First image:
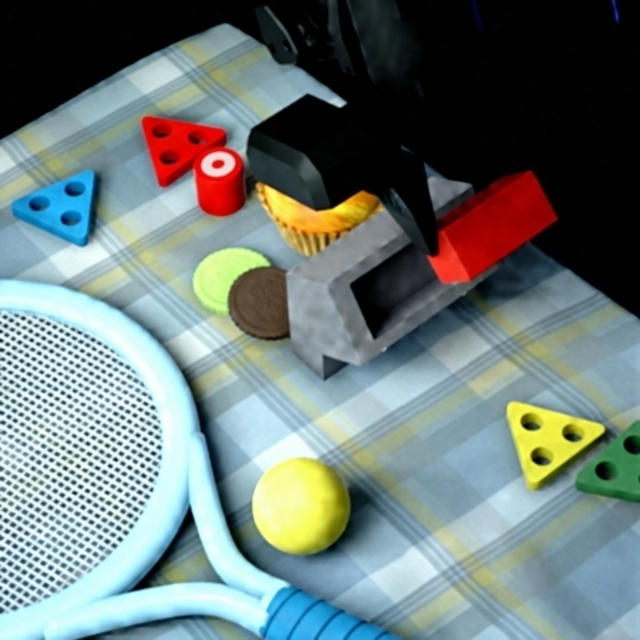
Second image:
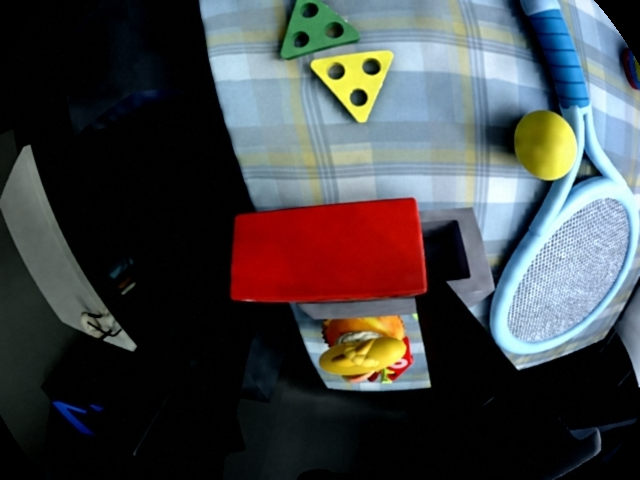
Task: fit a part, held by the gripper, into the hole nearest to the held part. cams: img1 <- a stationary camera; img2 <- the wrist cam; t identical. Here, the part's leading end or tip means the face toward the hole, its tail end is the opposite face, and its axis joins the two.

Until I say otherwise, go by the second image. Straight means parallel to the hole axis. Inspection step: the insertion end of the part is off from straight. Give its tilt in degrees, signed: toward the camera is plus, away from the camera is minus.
-14°

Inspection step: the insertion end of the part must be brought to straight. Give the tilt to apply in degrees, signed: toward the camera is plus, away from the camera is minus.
14°

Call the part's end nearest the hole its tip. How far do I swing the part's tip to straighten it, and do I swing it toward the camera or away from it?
14°, toward the camera

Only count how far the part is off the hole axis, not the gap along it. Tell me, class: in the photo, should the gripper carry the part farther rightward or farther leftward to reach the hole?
It should carry it farther rightward.

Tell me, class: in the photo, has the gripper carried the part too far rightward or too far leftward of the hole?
It has carried it too far leftward.

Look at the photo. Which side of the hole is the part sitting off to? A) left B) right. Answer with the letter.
A

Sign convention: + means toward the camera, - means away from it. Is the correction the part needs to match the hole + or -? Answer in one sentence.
The correction is -.
